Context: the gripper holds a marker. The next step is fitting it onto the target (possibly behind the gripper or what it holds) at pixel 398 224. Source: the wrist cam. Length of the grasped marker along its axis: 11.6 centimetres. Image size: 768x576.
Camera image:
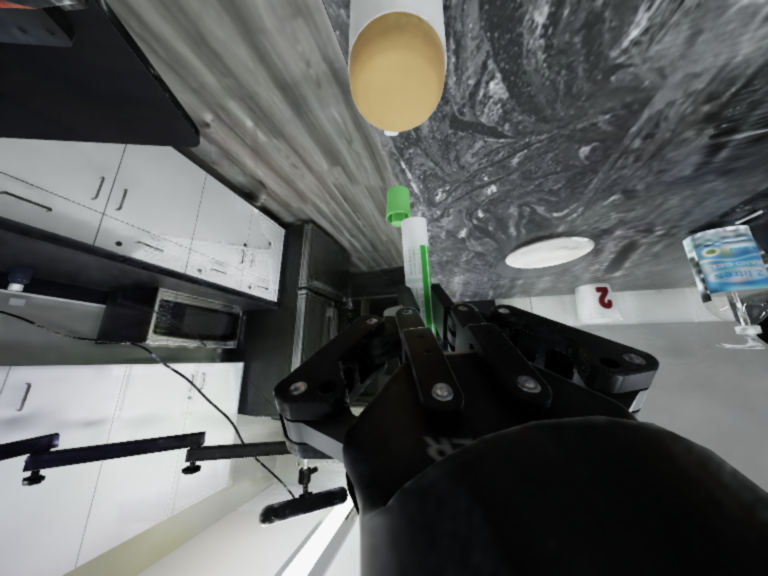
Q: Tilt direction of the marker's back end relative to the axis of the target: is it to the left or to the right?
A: right
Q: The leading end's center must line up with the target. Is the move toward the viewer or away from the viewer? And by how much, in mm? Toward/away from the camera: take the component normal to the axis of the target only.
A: away, 12.7 mm
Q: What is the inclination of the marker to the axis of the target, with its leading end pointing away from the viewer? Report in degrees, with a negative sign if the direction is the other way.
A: -13
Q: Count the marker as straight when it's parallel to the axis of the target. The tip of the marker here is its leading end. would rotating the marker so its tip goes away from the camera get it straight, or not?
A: yes
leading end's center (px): (413, 220)
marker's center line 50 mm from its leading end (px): (419, 293)
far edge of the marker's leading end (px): (413, 224)
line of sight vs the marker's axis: 72 degrees
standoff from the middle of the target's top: 5.0 mm
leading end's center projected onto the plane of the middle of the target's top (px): (413, 213)
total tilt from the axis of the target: 13 degrees
